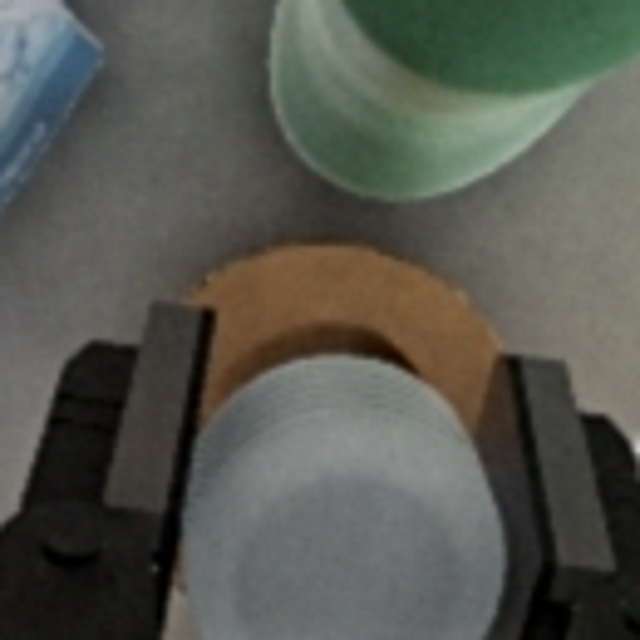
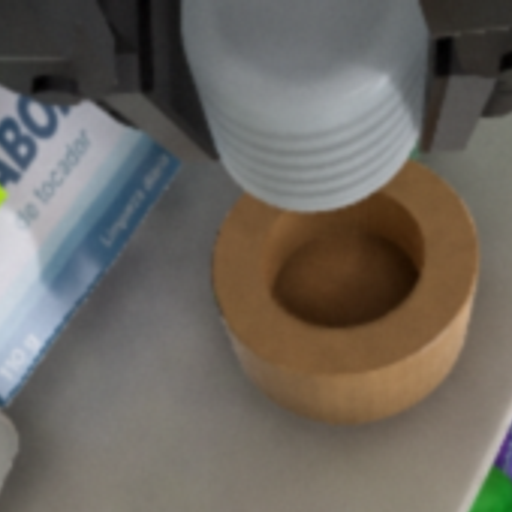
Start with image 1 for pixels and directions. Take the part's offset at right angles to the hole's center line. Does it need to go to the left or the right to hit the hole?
right
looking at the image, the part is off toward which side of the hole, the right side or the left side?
the left side
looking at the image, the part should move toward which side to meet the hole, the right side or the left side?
the right side
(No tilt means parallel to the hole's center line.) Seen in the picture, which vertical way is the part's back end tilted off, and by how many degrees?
Down, 11.6°
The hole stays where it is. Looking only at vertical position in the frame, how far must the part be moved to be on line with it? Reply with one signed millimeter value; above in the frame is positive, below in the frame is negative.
+1 mm
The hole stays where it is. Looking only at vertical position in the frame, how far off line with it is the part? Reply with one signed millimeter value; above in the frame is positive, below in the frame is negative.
-1 mm
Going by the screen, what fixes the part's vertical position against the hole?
Bring it higher
